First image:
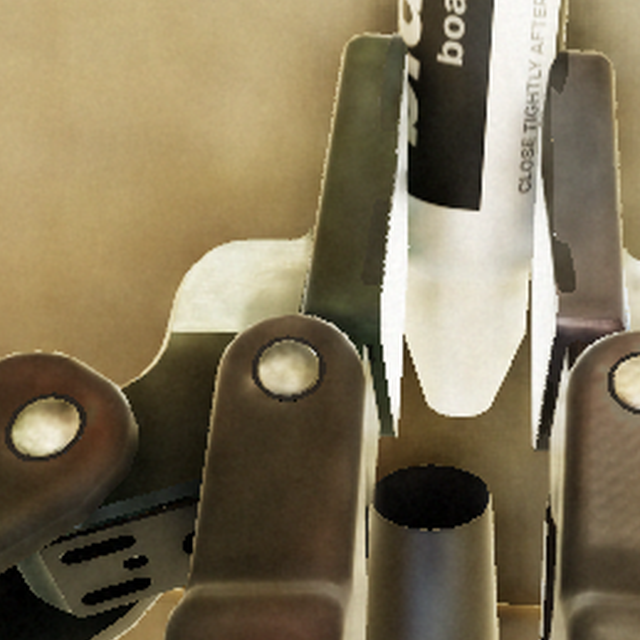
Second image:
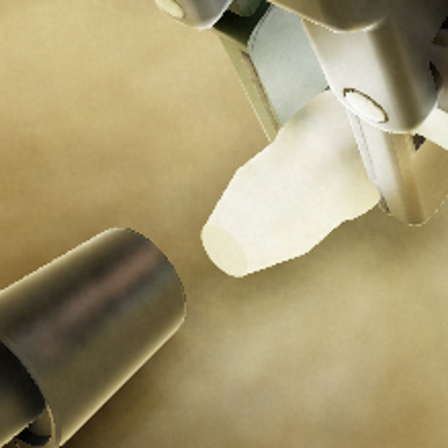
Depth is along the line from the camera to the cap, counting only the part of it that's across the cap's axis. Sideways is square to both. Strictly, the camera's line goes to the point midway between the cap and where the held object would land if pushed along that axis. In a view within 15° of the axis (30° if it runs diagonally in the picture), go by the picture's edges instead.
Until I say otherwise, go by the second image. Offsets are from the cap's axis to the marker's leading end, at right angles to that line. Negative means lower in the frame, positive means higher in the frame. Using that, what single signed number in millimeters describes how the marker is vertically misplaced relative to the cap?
-3.6 mm

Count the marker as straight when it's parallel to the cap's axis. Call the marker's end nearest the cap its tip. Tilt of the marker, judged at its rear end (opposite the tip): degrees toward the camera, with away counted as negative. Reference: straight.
4°

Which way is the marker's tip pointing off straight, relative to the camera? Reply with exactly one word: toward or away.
away
